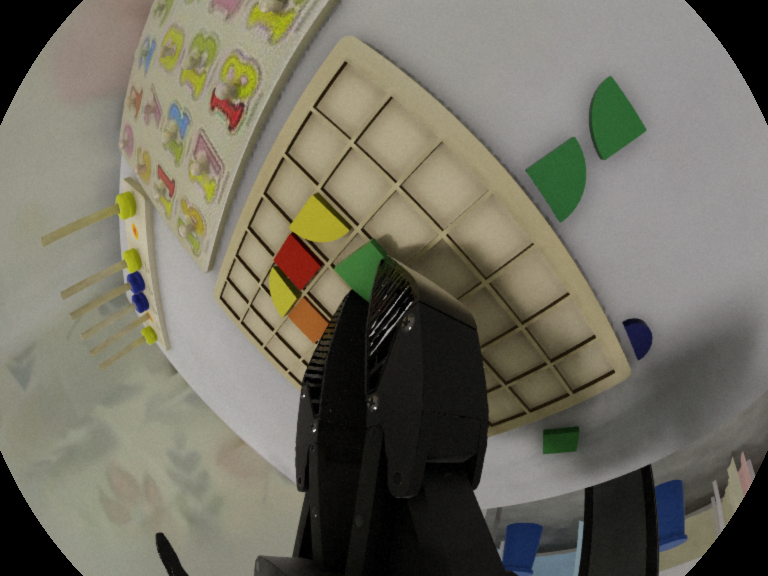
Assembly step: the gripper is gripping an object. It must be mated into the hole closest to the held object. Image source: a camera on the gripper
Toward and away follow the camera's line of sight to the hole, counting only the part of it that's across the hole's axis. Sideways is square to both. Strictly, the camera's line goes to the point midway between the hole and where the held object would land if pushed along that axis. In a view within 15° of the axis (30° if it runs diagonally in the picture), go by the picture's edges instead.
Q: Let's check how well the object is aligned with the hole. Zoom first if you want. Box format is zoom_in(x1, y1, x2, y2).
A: zoom_in(290, 180, 450, 340)
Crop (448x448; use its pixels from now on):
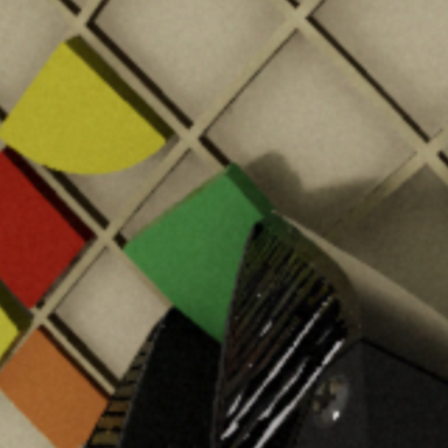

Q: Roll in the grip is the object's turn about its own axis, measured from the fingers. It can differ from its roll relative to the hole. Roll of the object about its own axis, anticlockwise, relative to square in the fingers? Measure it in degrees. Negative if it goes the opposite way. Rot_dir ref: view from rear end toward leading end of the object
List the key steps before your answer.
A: Across its leading end, its midline runs from (180, 199) to (277, 307)
Square in the fingers, that would run from (171, 207) to (286, 300)
So it's rolled about 10° clockwise
Answer: -10

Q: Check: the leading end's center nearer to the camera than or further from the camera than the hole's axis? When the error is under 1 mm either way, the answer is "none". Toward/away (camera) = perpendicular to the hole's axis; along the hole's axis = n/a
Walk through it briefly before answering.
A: Leading end at (230, 254), hole at (199, 247)
Gap along the axis ≈ 5.7 mm
Pushed straight in, it lands at (243, 242)
Its miss has a component of 36.2 px nearer to the camera
Scale that way ≈ 4.43 px/mm
Offset = 36.2 / 4.43 = 8.2 mm
Answer: Nearer

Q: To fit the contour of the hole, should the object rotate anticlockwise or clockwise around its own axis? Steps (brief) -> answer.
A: Across its leading end, its midline runs from (180, 199) to (277, 307)
Matched to the hole, that would run from (172, 207) to (286, 301)
So it's rolled about 10° clockwise
Answer: Anticlockwise

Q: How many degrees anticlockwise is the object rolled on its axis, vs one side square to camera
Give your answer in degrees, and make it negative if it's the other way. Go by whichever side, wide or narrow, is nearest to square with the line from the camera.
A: -25

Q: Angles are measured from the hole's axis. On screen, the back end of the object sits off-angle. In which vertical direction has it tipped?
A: Down
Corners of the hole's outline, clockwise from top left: (189, 145), (299, 259), (208, 339), (110, 238)
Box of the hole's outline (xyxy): [110, 145, 299, 339]
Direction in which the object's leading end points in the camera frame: [0.25, -0.59, 0.77]
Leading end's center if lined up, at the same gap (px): (185, 260)
